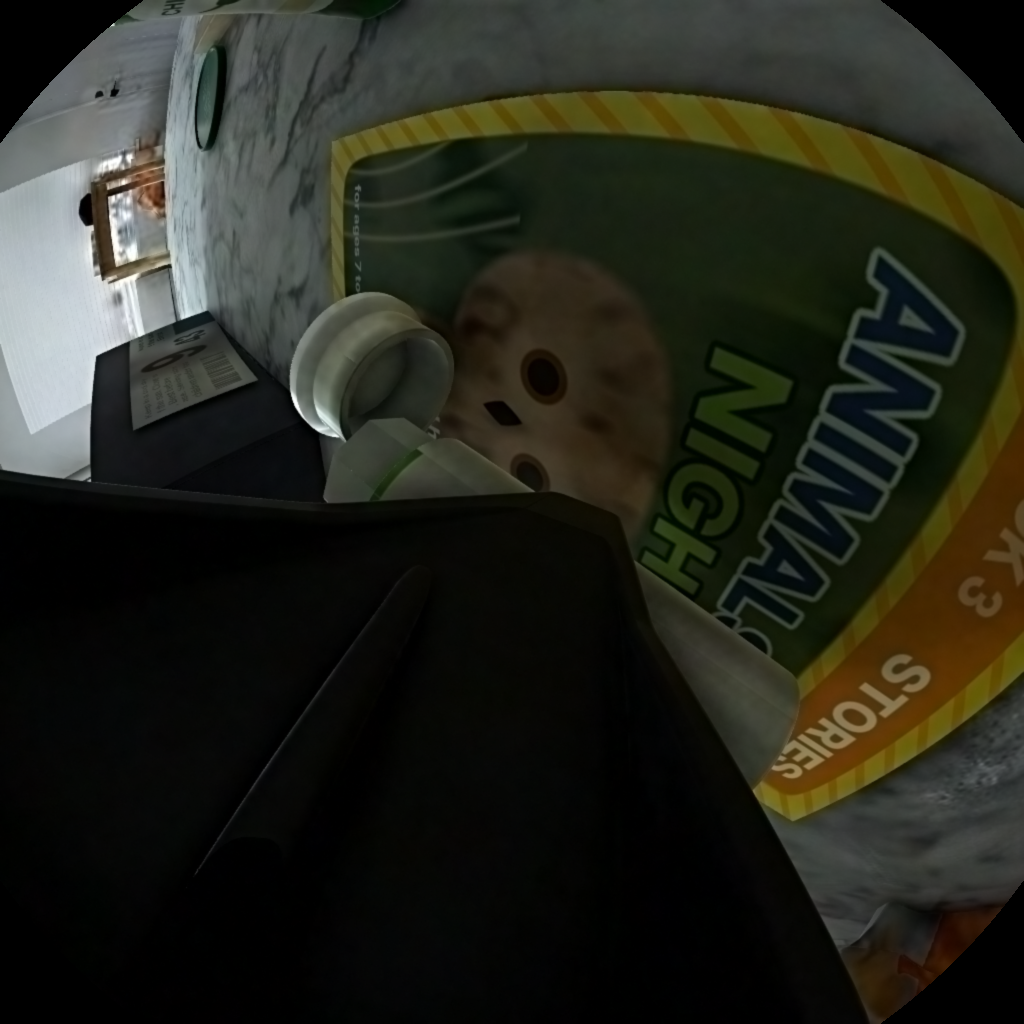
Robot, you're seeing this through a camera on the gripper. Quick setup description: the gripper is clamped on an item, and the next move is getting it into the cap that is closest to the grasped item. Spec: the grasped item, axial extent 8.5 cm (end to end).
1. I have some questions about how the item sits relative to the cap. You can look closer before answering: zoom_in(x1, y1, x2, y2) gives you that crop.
zoom_in(220, 180, 640, 600)
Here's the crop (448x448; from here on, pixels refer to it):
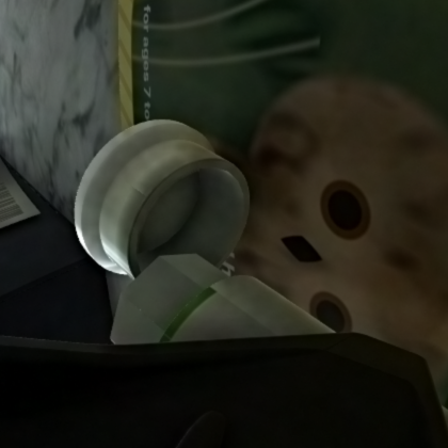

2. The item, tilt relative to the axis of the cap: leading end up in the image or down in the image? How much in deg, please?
down, 2.5°

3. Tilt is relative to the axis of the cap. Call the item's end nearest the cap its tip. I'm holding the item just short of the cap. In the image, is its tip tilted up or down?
Down

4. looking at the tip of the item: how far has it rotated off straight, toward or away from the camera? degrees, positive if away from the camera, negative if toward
-1.8°

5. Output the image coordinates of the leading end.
x=161, y=307

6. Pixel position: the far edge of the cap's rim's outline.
x=221, y=259

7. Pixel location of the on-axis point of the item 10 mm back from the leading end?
x=196, y=335

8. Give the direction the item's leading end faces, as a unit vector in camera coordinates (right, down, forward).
[-0.77, -0.55, 0.33]

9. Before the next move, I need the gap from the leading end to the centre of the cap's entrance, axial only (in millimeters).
3.6 mm

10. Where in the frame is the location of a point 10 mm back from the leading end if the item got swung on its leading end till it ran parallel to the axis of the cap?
x=193, y=337

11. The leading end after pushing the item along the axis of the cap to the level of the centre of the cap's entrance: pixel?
x=151, y=297

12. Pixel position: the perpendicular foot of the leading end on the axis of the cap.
x=205, y=238
